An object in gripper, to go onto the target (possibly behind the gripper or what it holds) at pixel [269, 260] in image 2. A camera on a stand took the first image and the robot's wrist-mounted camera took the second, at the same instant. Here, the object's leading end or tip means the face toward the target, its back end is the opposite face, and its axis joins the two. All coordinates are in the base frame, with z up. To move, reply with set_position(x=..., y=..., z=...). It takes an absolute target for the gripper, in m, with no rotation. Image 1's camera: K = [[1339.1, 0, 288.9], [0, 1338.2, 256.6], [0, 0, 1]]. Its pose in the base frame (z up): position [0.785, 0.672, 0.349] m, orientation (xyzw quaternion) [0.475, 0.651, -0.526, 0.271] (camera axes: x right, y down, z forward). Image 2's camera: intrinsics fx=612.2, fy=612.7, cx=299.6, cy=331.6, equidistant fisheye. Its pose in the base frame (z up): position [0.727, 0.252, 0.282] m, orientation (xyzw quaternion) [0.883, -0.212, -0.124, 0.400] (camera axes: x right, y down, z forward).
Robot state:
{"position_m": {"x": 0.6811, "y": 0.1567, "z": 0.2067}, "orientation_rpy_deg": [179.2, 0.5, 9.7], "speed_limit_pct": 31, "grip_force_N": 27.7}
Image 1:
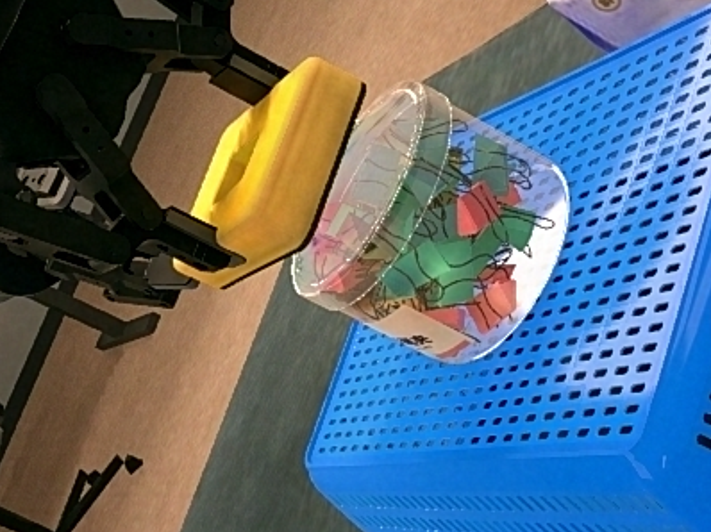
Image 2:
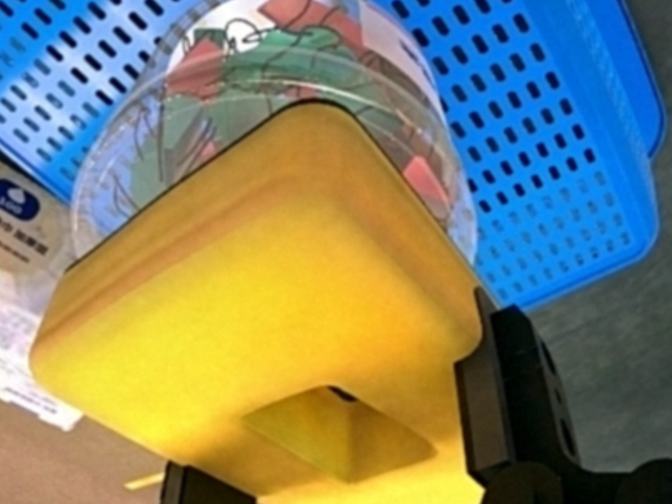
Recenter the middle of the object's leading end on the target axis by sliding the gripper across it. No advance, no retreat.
set_position(x=0.6692, y=0.1715, z=0.2067)

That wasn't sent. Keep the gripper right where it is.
set_position(x=0.6811, y=0.1567, z=0.2067)
